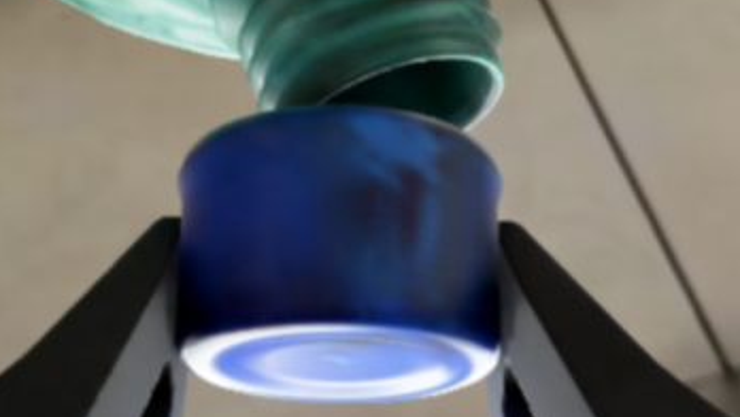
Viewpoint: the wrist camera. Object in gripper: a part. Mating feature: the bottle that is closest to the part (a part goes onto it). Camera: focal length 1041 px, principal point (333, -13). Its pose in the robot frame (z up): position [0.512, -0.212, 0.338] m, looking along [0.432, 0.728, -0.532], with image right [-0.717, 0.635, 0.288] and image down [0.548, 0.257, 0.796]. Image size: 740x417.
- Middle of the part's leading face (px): (340, 176)
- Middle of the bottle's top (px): (397, 117)
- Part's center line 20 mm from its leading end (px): (337, 366)
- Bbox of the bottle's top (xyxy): [285, 52, 506, 174]
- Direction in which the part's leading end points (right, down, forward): [0.02, -0.83, 0.56]
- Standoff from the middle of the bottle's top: 7 mm
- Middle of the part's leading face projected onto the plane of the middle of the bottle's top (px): (322, 122)
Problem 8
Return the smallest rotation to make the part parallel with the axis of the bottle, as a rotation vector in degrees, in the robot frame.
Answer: [-12, -13, 0]
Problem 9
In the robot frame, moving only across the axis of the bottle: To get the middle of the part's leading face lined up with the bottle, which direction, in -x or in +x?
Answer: -x
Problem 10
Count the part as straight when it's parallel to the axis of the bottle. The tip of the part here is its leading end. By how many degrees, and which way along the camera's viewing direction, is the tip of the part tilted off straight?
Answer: 3° away from the camera
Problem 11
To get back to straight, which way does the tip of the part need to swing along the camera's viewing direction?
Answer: Toward the camera
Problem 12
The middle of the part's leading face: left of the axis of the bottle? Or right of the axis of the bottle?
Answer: Left
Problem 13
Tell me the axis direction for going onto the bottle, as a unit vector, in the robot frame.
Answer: [0.00, 0.00, -1.00]
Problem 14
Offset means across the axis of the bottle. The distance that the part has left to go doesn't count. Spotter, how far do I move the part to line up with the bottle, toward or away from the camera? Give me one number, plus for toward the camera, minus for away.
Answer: -6 mm
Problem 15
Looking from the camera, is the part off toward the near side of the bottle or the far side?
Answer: Near side
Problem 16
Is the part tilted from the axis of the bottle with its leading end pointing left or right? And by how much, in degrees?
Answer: Right, 17 degrees
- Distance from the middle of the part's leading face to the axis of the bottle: 10 mm
